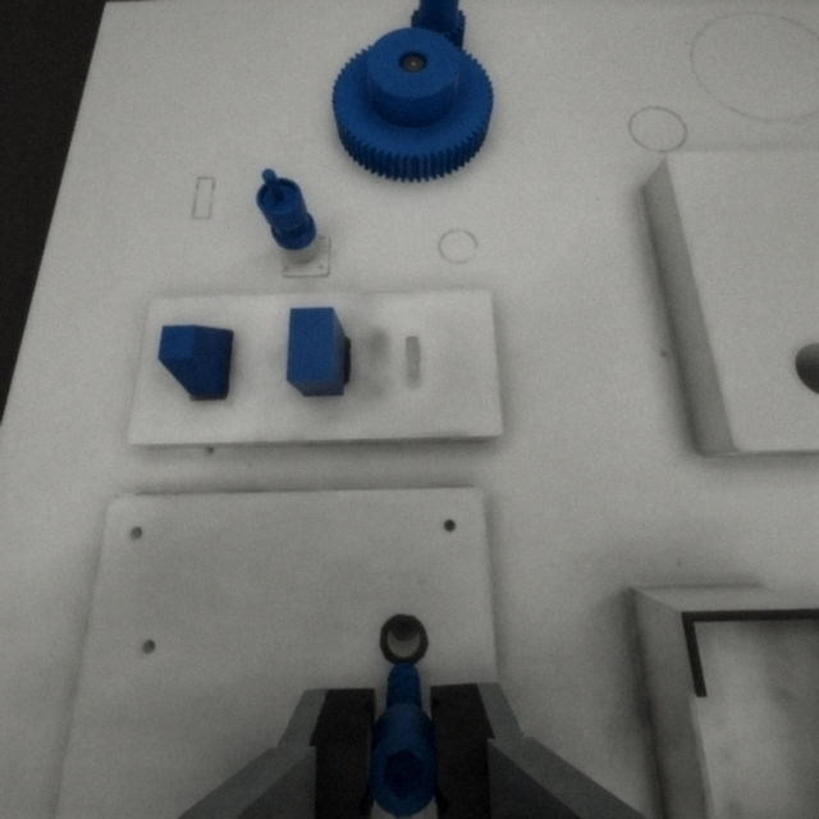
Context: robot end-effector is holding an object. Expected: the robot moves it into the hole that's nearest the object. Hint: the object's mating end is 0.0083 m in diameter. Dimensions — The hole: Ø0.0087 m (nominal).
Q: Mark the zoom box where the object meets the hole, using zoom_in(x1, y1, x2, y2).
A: zoom_in(310, 629, 500, 819)
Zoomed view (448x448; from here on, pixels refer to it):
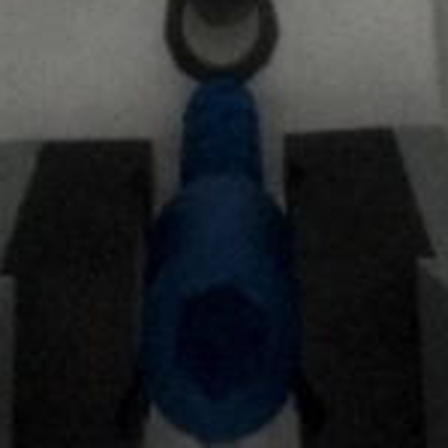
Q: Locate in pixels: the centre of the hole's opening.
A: (220, 25)
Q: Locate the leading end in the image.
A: (221, 117)
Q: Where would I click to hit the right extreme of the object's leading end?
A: (259, 119)
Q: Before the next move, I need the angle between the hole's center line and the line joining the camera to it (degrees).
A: 22 degrees
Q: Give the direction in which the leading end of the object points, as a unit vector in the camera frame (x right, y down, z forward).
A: [-0.01, 0.21, 0.98]
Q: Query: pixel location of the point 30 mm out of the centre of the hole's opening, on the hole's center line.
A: (210, 208)
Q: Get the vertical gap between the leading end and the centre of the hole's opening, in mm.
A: 1 mm
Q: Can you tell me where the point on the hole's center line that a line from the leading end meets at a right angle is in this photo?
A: (220, 29)
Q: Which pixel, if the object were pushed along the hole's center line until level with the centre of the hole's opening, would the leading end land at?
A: (221, 111)
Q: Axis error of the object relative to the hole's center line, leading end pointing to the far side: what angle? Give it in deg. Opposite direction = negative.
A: 0
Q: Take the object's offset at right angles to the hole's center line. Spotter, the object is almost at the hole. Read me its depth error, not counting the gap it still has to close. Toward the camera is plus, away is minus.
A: -8 mm
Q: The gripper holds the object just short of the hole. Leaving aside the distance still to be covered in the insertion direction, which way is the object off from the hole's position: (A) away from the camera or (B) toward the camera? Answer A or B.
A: A
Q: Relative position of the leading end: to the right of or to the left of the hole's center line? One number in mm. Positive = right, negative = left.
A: 1
